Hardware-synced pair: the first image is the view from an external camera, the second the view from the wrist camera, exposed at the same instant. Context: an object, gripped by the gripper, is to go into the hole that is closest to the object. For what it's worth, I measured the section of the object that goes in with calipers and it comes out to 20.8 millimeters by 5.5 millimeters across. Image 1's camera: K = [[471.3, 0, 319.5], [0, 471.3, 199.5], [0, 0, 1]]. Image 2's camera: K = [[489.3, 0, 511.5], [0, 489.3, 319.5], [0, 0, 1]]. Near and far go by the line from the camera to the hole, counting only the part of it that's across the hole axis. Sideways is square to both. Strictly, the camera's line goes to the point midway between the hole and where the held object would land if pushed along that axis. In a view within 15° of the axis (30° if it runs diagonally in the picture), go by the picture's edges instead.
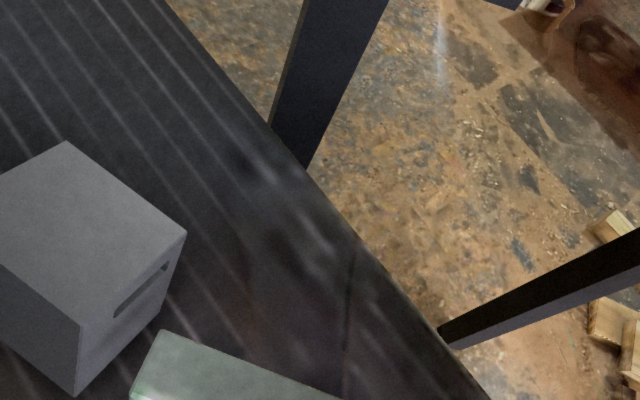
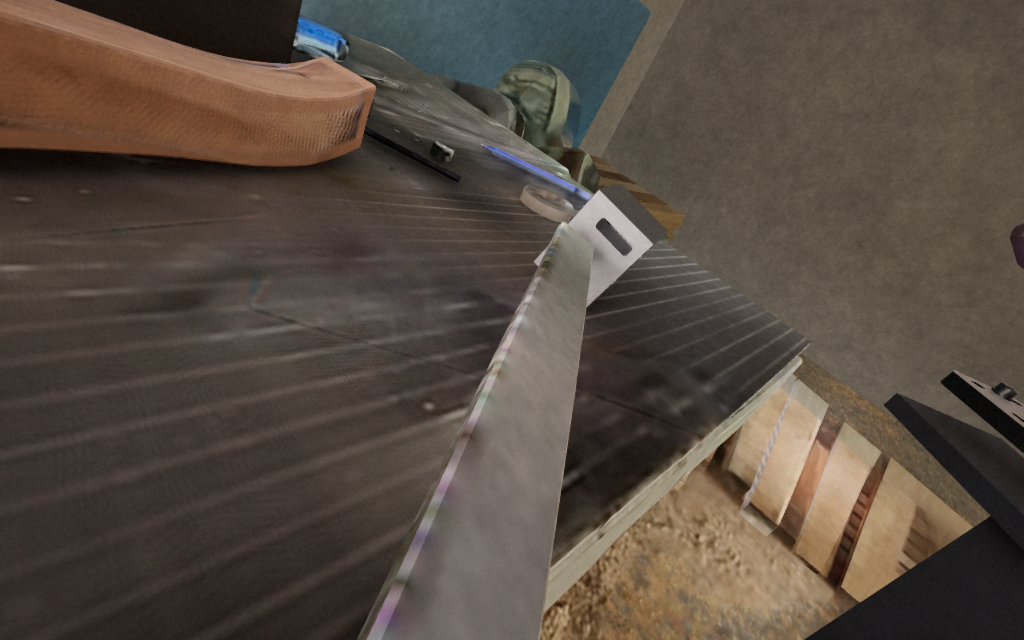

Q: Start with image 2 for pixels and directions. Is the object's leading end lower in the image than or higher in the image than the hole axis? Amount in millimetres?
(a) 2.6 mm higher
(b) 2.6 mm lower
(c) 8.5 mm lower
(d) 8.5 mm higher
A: d

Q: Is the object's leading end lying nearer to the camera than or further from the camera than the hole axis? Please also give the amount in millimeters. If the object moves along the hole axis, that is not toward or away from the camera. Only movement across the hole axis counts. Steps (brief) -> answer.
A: Image 2: leading end at (576, 237), hole at (613, 237)
Image 1: leading end at (142, 360), hole at (142, 288)
Let g be the gap along the axis, d the offset away from image 2's camera, and s the offset downward in image 2
s ≈ -8.5 mm
In image 2 it looks 15.4 mm out along the axis: 0.28 g + 0.96 d + 0.06 s = 15.4
In image 1 it looks 13.1 mm out along the axis: 0.97 g + 0.17 d + 0.16 s = 13.1
Solving: g = 12.6 mm, d = 12.9 mm
So: 12.9 mm further

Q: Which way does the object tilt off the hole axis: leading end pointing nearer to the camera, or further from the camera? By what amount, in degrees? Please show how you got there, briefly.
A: Leading end at (576, 237)
50 mm back along its center line: (567, 267)
If it were straight, that would be at (537, 256)
The difference has a component of 20.2 px nearer to the camera
At about 2.32 px/mm, that's 20.2 / 2.32 = 8.7 mm
Its rear end leans asin(8.7 / 50) = 10° that way, so its leading end points further from the camera
So: 10 degrees further

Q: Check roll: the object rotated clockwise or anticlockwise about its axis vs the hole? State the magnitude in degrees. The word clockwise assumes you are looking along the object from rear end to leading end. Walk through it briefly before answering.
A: Across its leading end, its midline runs from (561, 223) to (591, 251)
Matched to the hole, that would run from (560, 223) to (591, 251)
So it's rolled about 1° clockwise
So: 1 degree clockwise
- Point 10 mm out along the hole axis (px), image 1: (170, 309)
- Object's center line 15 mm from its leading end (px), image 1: (193, 380)
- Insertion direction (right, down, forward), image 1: [-0.81, -0.59, 0.06]
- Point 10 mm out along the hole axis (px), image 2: (608, 240)
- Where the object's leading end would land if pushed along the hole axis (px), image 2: (584, 233)
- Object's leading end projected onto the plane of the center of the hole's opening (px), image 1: (107, 333)
